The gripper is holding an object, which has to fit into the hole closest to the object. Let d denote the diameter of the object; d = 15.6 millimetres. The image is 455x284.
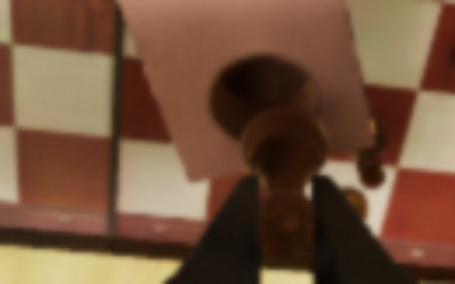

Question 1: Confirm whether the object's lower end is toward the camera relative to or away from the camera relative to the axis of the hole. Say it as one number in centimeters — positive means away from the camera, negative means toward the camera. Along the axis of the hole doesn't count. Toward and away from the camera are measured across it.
0.3

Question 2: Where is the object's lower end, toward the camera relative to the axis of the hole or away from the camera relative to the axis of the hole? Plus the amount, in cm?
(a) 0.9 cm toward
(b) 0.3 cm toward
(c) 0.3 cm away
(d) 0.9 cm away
c

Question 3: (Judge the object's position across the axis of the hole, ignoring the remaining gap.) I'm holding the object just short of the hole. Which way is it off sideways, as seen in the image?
Right.

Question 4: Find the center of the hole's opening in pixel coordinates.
[263, 102]

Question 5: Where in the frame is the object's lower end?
[284, 140]

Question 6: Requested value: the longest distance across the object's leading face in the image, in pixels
84

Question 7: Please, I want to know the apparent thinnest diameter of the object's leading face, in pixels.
69

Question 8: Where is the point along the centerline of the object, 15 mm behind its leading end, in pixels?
[286, 195]

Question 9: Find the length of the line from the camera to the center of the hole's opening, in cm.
13.2 cm

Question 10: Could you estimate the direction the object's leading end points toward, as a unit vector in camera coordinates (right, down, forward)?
[-0.01, -0.43, 0.90]

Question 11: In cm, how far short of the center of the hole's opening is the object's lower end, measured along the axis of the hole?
0.8 cm

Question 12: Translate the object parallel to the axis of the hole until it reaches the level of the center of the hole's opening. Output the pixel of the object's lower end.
[283, 113]

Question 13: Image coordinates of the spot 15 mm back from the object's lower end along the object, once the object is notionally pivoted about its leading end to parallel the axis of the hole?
[286, 196]

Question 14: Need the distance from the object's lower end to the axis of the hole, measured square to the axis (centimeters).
0.5
